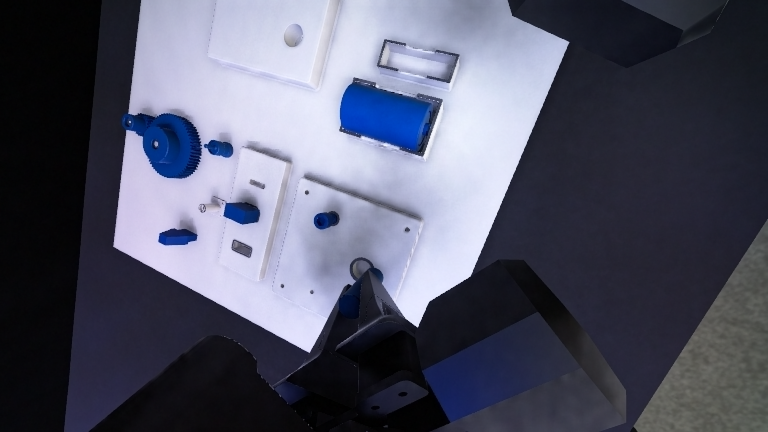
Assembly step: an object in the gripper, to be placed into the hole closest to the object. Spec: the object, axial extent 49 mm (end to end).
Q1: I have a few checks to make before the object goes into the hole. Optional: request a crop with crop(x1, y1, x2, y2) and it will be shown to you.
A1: crop(330, 240, 430, 340)
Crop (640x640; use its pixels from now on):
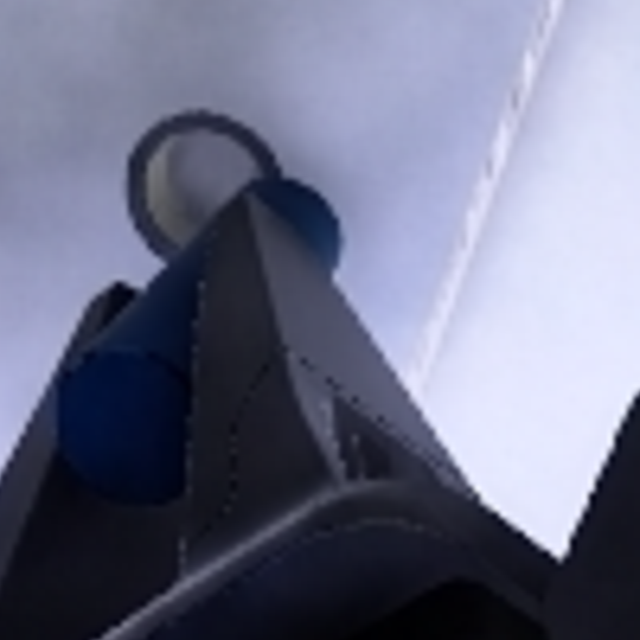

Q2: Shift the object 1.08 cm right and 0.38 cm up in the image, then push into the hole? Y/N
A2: No. That move goes the wrong way. Shift the object 1.08 cm left and 0.38 cm up in the image. Then guide it straight in.

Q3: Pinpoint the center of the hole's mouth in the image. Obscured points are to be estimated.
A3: [205, 195]

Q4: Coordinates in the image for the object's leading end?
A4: [281, 236]

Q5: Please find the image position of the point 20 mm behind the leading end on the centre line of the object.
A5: [229, 301]

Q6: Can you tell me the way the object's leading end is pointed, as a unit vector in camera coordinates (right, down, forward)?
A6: [0.25, -0.12, 0.96]

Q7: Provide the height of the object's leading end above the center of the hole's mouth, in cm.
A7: 0.16 cm

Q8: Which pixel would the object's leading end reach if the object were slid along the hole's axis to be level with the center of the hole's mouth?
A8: [285, 231]

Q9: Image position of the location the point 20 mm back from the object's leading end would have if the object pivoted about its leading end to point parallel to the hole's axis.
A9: [230, 298]

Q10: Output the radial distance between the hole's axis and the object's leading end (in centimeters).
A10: 1.15 cm
